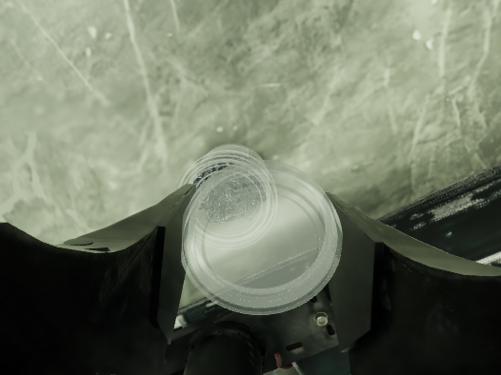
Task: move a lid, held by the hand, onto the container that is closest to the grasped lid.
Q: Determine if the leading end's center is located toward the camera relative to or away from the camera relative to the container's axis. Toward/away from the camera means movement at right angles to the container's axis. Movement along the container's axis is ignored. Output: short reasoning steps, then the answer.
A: Leading end at (259, 232), container at (226, 204)
Gap along the axis ≈ 60.7 mm
Pushed straight on, it lands at (258, 184)
Its miss has a component of 23.4 px toward the camera
Scale that way ≈ 1.64 px/mm
Offset = 23.4 / 1.64 = 14.3 mm
Answer: Toward
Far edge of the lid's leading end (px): (251, 296)
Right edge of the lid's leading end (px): (333, 239)
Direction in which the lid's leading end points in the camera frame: [0.00, -0.30, 0.95]
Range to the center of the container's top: 19.0 cm
